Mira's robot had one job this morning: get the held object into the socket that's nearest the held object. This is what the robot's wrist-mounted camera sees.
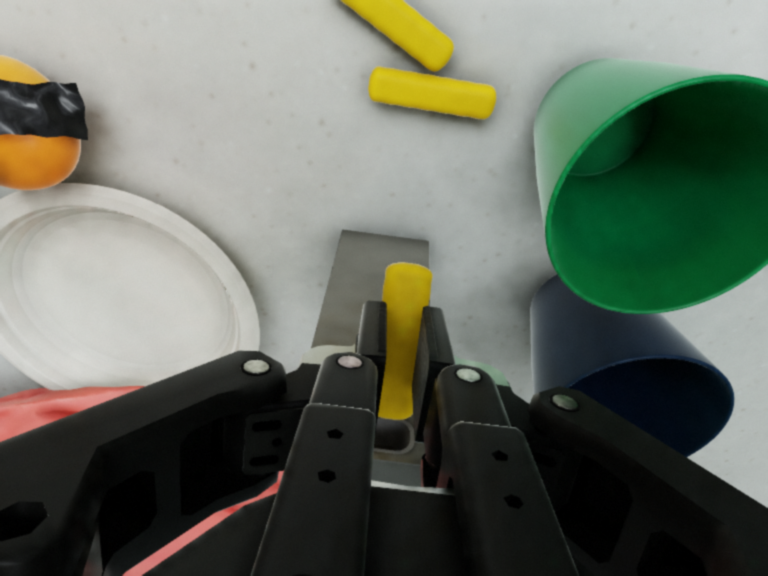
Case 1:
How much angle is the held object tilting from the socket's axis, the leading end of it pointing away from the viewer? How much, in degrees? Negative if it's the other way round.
-33
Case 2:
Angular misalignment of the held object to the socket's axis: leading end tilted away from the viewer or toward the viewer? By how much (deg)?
33° toward
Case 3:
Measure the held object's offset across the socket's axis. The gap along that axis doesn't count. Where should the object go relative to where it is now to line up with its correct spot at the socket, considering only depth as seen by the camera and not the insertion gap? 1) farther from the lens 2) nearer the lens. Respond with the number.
1
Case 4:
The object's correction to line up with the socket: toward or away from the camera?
Away
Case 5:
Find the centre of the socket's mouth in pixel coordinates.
[385, 434]
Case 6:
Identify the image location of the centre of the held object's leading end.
[389, 417]
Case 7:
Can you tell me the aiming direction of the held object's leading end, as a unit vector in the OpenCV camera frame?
[-0.13, 0.99, 0.07]
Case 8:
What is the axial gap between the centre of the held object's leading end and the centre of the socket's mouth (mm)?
13.0
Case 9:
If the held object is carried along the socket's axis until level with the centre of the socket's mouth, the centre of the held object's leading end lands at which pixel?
[384, 444]
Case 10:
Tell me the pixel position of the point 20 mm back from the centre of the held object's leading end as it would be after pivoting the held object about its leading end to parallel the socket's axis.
[398, 369]
